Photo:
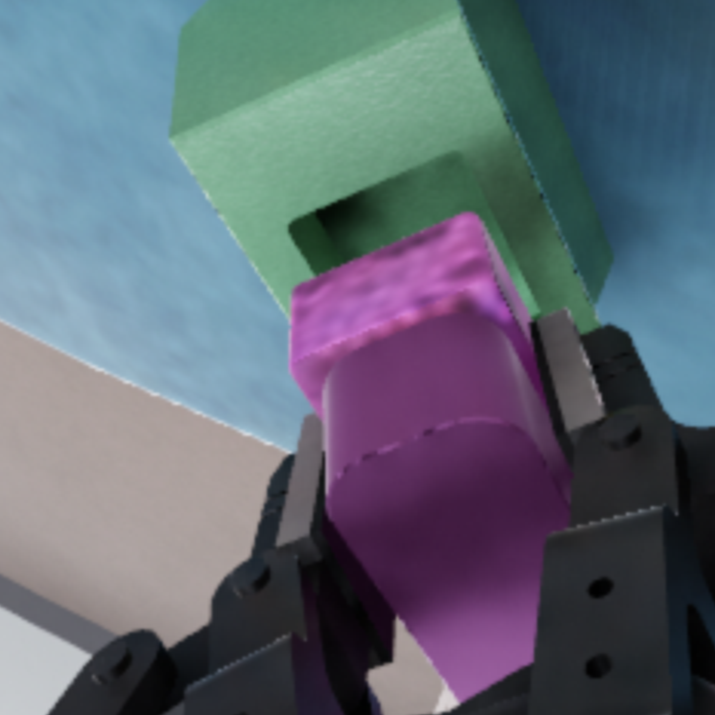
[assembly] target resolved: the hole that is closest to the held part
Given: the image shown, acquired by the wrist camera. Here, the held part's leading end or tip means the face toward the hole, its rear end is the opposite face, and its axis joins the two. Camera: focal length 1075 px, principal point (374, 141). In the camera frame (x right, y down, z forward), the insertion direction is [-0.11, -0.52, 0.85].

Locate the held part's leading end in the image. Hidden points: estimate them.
(460, 390)
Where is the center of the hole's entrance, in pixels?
(440, 311)
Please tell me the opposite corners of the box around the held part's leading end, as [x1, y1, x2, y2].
[285, 206, 614, 543]
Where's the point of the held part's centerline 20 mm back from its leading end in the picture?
(476, 477)
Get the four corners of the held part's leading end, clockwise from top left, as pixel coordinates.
(285, 288), (474, 206), (614, 480), (448, 543)
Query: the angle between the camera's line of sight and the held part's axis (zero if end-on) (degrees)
41
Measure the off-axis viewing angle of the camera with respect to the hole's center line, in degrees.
41
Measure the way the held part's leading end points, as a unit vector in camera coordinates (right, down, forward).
[-0.05, -0.46, 0.89]
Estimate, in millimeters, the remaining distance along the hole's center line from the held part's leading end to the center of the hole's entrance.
27.5 mm
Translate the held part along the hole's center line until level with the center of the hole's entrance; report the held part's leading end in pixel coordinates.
(434, 286)
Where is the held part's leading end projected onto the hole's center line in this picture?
(465, 416)
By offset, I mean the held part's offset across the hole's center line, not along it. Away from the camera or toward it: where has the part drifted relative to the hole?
Toward it
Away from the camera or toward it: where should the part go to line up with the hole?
Away from it
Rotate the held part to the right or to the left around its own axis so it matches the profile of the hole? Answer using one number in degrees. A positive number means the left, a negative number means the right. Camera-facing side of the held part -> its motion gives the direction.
-1
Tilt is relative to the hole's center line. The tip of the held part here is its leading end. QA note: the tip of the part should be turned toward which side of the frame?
Left
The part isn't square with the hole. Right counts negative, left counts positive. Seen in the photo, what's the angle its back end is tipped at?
2°
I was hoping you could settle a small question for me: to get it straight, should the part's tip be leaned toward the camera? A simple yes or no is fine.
Yes
